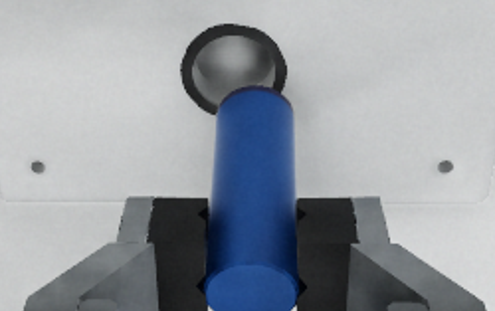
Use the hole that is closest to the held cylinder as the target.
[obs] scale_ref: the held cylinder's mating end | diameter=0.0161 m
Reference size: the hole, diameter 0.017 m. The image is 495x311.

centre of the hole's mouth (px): (233, 73)
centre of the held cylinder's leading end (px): (255, 116)
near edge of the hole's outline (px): (235, 35)
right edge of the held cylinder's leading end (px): (294, 117)
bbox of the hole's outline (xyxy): [192, 35, 275, 109]
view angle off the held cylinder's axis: 36°
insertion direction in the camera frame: [0.08, -0.61, 0.79]
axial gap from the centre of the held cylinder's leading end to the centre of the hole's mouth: 5.0 mm
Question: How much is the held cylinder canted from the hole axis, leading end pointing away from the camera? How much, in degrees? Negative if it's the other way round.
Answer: -5
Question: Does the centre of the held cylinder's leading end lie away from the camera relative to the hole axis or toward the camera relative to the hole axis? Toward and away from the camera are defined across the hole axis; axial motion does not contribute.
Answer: away
